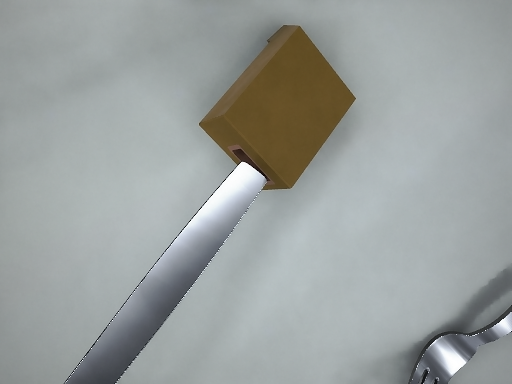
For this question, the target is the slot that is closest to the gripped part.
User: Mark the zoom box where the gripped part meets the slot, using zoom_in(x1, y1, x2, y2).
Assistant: zoom_in(110, 90, 350, 330)
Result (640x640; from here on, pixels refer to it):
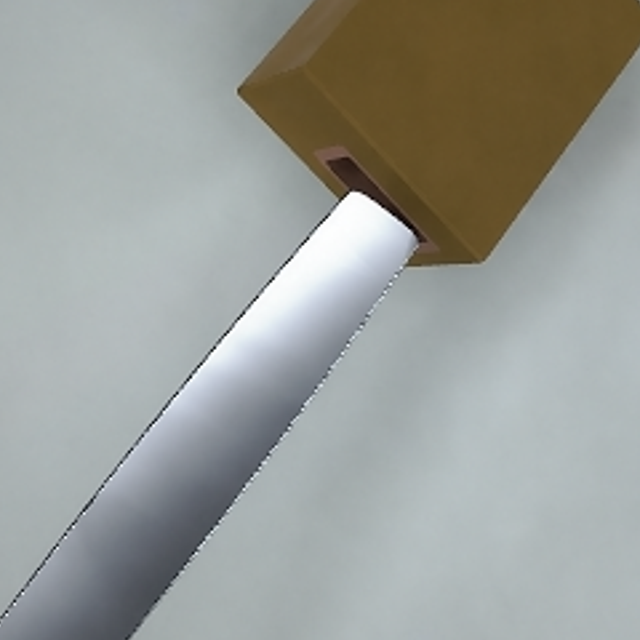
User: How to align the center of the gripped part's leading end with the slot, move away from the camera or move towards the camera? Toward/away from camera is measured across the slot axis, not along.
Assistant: Away
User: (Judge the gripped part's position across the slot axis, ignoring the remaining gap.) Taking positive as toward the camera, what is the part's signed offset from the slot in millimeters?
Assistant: +10.2 mm
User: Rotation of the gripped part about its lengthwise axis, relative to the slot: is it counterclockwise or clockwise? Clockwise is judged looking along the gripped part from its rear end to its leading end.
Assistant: Counterclockwise
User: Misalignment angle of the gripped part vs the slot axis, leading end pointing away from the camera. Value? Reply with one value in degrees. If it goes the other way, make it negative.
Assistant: 1
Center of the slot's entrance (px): [376, 201]
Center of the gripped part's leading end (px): [384, 216]
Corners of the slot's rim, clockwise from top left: [322, 161], [348, 155], [429, 241], [401, 244]
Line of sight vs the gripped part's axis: 67 degrees
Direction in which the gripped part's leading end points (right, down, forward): [0.56, -0.74, 0.37]
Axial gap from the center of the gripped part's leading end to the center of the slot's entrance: 0.52 cm
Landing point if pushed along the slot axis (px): [410, 183]
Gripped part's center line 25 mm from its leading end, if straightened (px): [253, 387]
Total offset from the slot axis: 1.04 cm
